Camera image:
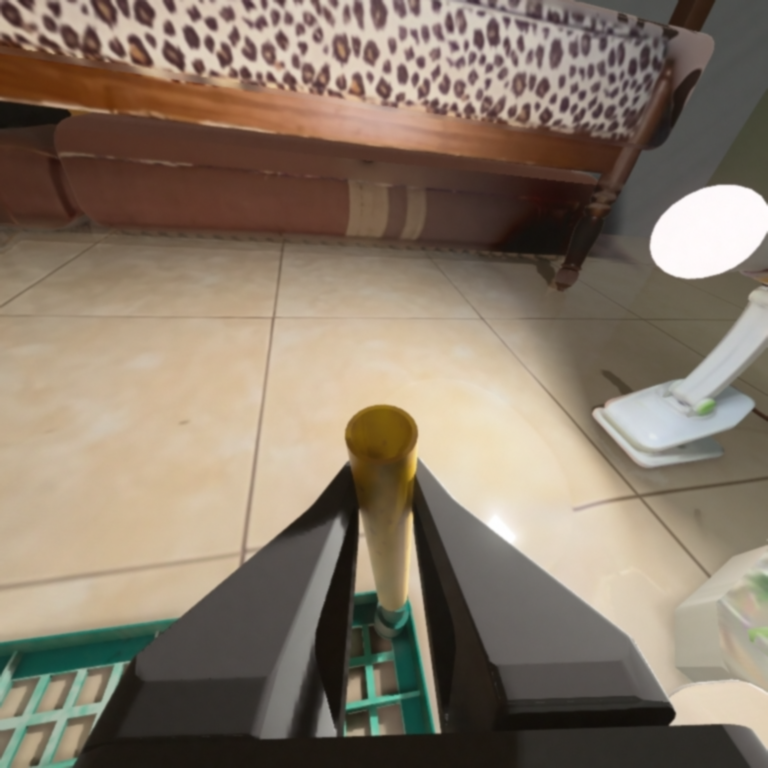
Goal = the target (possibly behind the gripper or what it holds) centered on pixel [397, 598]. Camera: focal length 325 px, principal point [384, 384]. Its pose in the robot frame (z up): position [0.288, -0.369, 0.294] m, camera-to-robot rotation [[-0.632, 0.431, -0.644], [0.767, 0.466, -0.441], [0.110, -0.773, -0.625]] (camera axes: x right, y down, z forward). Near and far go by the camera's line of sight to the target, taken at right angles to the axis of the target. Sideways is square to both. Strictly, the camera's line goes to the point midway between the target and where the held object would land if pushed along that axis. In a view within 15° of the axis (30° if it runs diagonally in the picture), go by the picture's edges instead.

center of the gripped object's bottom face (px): [392, 593]
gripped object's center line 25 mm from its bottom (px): [391, 583]
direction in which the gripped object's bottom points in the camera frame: [0.03, 0.70, 0.71]
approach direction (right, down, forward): [-0.11, 0.77, 0.63]
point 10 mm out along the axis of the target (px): [399, 593]
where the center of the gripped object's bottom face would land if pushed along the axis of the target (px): [390, 598]
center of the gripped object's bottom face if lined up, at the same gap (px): [399, 593]
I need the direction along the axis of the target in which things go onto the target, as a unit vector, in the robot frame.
[0.00, 0.00, -1.00]
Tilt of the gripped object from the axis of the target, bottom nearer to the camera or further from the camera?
further
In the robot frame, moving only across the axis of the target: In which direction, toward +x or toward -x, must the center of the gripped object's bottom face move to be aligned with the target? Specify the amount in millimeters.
2.9 mm -x
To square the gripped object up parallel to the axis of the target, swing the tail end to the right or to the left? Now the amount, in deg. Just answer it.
5° right
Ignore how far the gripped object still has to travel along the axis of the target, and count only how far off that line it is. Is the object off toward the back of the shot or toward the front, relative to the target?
Toward the front
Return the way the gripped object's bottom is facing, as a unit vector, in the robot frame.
[-0.18, 0.04, -0.98]
